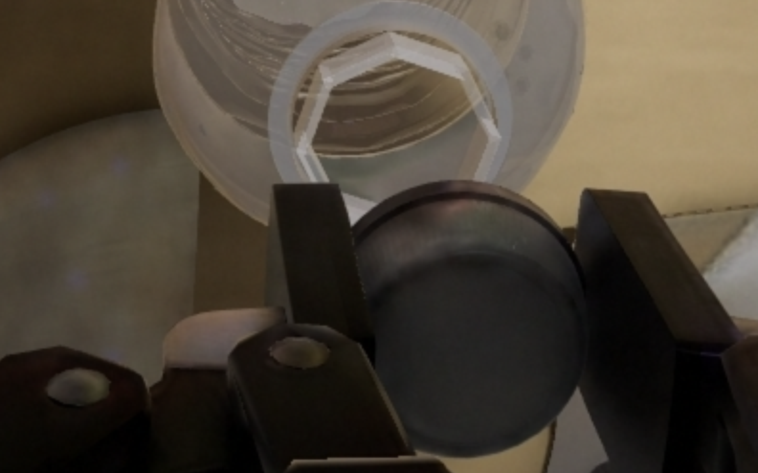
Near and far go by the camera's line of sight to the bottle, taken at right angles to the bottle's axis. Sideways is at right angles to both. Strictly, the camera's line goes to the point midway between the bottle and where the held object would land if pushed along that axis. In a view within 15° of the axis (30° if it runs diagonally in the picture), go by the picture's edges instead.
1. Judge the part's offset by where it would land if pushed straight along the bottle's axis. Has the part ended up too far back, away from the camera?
Yes

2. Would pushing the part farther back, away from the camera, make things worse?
Yes

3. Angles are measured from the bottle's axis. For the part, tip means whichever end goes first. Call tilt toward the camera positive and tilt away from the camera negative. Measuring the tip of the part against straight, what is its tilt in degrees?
+4.2°
